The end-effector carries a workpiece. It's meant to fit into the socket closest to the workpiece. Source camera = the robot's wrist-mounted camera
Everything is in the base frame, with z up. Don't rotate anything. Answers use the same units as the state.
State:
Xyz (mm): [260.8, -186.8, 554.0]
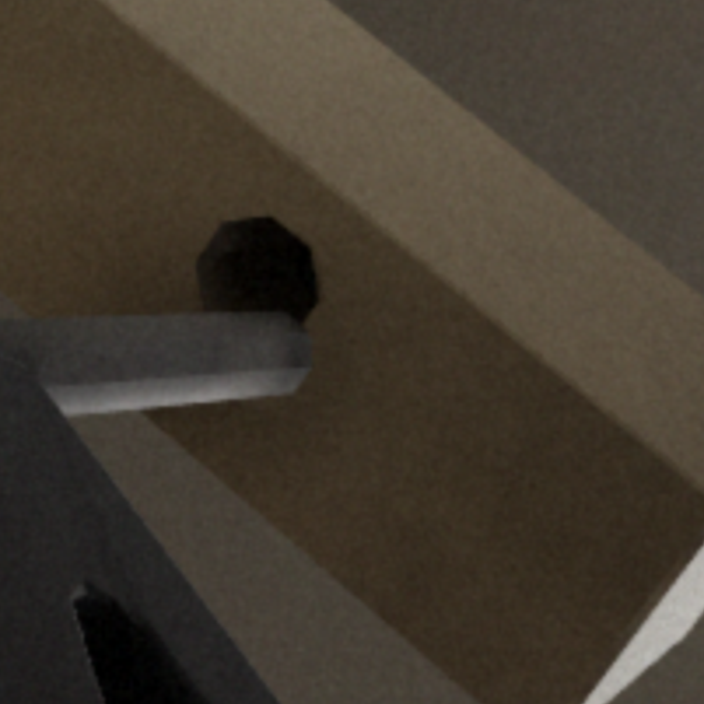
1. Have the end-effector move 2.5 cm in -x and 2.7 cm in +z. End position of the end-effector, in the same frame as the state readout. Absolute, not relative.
[235.8, -186.8, 581.0]
